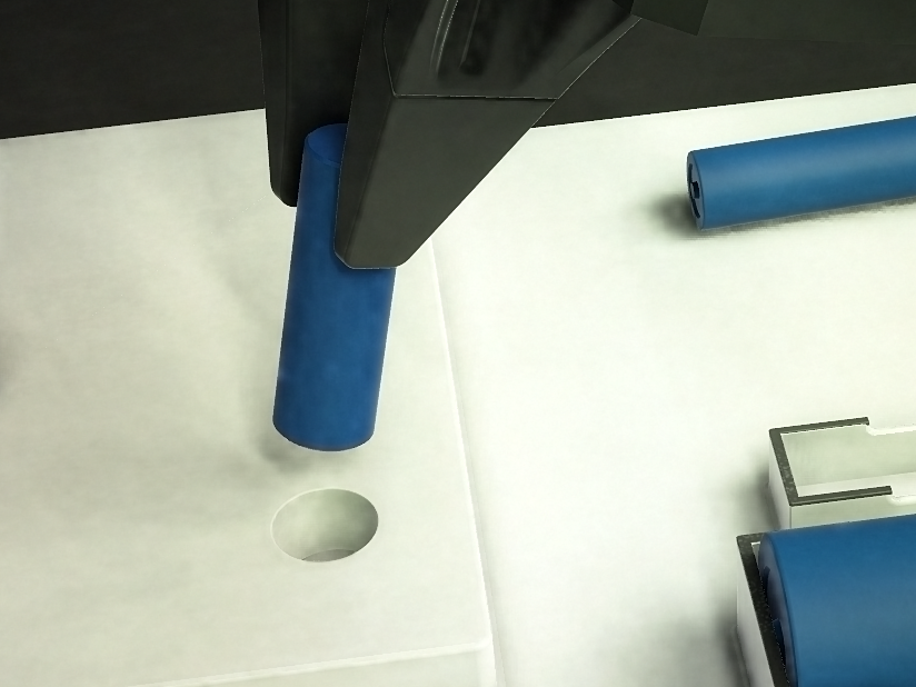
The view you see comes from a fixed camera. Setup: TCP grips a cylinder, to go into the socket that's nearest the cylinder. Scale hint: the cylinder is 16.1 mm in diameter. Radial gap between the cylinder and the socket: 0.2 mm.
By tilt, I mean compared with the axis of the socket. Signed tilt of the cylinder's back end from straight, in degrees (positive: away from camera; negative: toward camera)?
+9°
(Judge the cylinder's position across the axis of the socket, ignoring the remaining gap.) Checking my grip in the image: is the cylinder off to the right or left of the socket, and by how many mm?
Right, 1.9 mm
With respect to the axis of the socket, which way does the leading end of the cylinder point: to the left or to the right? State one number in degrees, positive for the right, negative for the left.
-13
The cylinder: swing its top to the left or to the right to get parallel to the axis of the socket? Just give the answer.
Left
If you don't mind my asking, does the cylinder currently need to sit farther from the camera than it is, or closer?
closer
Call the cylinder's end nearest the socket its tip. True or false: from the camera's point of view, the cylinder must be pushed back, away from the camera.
False
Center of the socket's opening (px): (324, 523)
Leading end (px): (323, 426)
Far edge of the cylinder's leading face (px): (317, 399)
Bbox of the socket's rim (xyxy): [272, 488, 377, 560]
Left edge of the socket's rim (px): (271, 531)
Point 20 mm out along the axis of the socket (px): (311, 429)
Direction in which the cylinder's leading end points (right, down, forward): [-0.14, 0.86, 0.49]
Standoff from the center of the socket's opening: 13.7 mm
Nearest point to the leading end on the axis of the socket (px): (315, 459)
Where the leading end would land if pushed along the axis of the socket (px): (332, 489)
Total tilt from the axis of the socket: 16°
